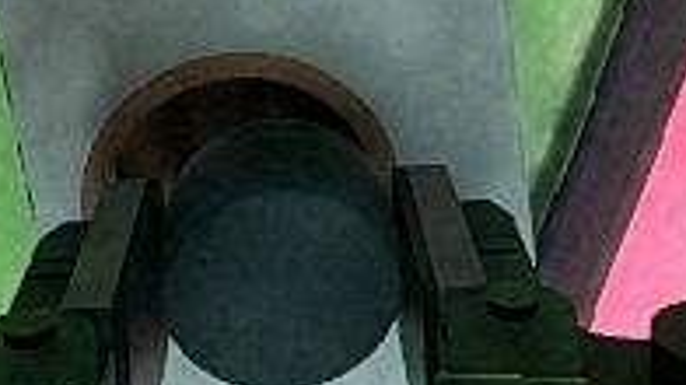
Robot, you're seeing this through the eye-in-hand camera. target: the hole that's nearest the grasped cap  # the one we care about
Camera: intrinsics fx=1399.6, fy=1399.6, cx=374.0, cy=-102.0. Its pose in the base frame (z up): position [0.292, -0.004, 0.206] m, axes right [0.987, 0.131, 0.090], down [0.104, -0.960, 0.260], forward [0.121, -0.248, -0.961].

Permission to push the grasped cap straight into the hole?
Not yet. Swing the grasped cap's tail end 5 degrees toward the viewer, pivoting on its leading end. Shift the grasped cap 5 mm to the left. Then guide it straight in.

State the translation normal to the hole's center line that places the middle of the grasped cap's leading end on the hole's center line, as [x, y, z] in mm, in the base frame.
[-4.7, -0.2, 0.0]

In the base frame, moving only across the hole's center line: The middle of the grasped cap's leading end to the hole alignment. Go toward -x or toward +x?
-x

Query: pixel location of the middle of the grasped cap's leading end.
(278, 215)

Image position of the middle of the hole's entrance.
(242, 201)

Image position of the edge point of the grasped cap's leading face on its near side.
(276, 115)

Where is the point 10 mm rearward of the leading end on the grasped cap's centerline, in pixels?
(280, 259)

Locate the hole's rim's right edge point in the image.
(375, 195)

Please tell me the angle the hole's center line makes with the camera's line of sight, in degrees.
27

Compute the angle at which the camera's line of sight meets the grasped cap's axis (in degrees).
32

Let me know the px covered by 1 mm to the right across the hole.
7.6

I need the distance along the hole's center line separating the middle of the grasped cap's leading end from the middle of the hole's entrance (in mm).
4

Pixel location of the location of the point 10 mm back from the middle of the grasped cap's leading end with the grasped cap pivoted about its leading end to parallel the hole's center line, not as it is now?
(280, 254)
